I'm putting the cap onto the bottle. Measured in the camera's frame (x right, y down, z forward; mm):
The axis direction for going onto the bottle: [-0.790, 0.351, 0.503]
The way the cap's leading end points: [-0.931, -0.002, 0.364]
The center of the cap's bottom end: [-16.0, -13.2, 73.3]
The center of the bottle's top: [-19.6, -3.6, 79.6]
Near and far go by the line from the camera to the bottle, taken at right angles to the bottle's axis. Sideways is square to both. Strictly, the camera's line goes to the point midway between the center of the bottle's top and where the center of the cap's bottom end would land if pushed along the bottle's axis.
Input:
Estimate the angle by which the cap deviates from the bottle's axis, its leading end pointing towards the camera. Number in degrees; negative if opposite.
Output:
1.1

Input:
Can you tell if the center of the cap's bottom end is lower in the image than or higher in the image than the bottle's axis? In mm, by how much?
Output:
7.6 mm higher

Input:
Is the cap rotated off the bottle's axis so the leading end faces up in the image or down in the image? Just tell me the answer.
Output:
up
